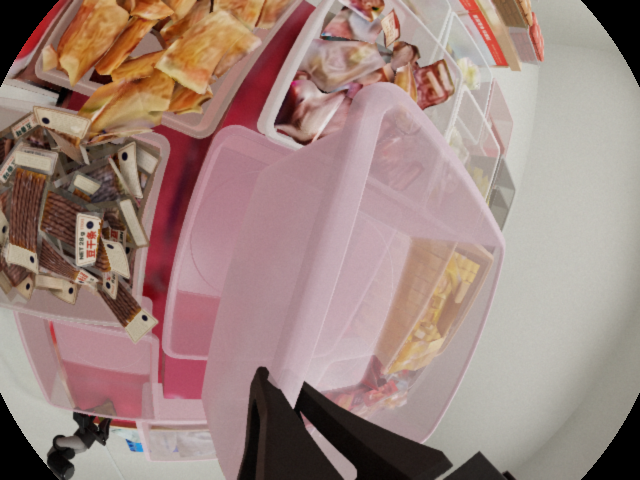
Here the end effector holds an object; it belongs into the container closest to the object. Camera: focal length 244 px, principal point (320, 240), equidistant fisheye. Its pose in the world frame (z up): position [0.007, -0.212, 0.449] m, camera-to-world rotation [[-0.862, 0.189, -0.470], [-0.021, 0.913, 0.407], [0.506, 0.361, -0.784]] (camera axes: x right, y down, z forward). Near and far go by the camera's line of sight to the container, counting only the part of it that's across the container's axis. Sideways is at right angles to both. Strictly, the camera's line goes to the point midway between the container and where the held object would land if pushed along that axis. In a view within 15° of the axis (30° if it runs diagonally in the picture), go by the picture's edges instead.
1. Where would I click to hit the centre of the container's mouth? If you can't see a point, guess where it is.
(292, 280)

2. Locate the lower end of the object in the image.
(326, 312)

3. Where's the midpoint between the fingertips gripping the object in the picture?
(269, 375)

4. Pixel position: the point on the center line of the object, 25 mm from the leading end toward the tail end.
(340, 320)

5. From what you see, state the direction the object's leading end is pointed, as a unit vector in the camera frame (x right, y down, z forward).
[-0.58, -0.16, 0.80]

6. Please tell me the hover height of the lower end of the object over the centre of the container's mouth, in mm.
62

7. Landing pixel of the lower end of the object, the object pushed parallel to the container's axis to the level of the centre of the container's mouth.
(302, 286)

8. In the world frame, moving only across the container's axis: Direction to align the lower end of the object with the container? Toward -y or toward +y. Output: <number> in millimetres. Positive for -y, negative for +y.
14

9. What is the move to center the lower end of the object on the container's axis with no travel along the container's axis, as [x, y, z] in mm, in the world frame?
[14.8, -14.1, 0.0]

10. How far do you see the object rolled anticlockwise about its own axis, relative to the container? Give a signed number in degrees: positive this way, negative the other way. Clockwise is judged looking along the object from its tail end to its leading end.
-2

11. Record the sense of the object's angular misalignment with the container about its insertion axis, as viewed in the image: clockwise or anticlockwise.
clockwise

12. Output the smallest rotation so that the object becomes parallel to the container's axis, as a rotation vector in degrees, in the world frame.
[-11, 5, 0]

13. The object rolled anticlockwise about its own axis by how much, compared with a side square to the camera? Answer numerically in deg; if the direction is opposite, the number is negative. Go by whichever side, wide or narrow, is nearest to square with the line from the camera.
20

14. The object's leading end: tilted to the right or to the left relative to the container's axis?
Left

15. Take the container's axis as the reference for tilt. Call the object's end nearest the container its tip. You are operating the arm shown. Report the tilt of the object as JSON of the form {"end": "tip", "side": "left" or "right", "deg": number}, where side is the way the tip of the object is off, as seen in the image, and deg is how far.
{"end": "tip", "side": "left", "deg": 10}

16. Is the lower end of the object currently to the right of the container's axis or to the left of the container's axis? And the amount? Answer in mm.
5 mm right

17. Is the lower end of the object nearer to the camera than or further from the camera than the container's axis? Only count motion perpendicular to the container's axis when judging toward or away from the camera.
Further

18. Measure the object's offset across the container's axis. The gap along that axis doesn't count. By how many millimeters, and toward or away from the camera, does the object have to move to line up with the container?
20 mm toward the camera.

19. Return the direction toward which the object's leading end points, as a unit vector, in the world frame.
[0.09, 0.19, -0.98]

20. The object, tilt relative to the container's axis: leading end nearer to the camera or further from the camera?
Further

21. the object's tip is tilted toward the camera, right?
no
